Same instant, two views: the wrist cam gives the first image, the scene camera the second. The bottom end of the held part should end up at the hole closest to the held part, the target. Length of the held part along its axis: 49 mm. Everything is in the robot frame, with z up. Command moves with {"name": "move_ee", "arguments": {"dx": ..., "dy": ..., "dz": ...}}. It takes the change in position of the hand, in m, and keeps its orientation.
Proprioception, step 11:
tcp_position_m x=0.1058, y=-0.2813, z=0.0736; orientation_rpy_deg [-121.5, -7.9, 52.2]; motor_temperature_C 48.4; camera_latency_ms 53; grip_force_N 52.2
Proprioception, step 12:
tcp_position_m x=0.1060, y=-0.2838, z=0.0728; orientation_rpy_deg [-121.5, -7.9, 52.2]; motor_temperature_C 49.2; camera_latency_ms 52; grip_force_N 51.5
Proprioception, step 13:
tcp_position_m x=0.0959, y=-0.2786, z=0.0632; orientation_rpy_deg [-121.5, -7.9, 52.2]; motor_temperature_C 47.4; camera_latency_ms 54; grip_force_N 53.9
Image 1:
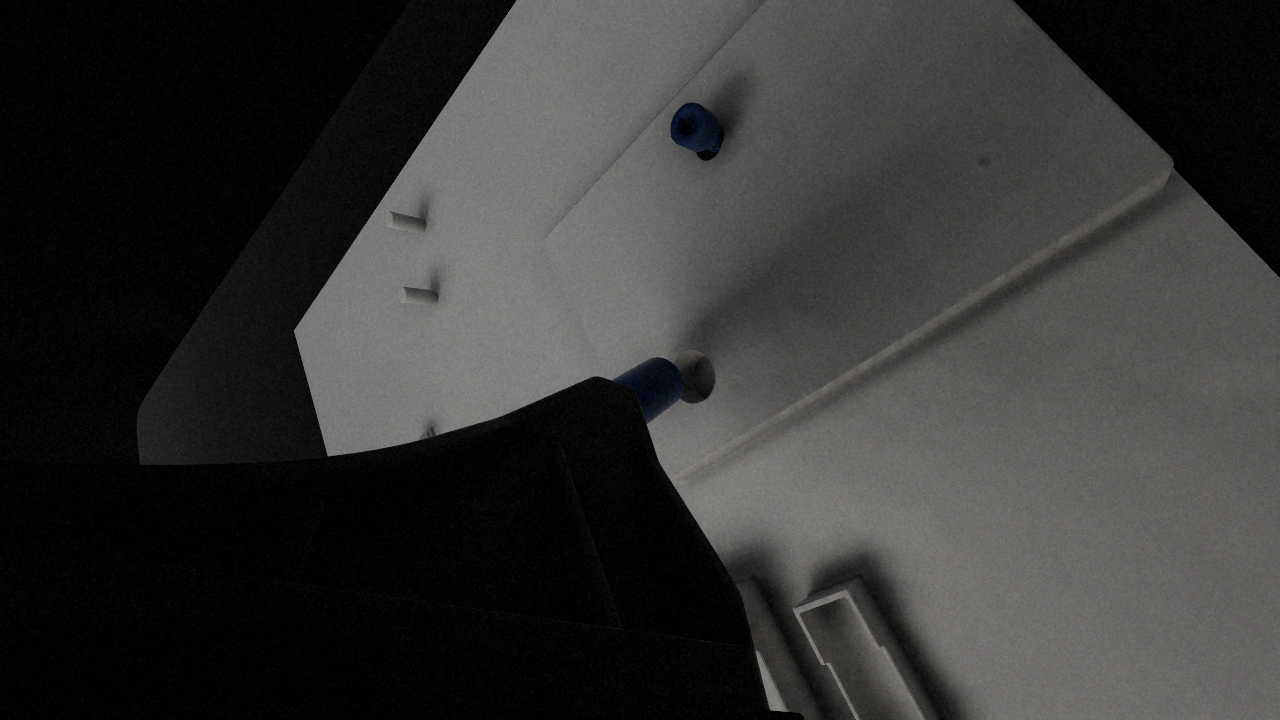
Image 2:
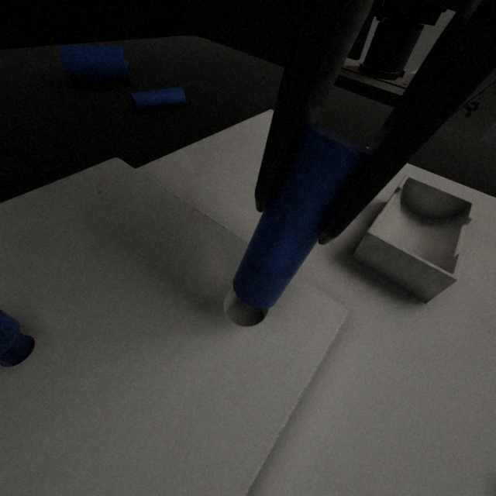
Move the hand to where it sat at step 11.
{"name": "move_ee", "arguments": {"dx": 0.0099, "dy": -0.0027, "dz": 0.0104}}
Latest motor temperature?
47.4 C
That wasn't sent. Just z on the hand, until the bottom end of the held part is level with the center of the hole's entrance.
{"name": "move_ee", "arguments": {"dx": 0.0000, "dy": 0.0000, "dz": -0.0140}}
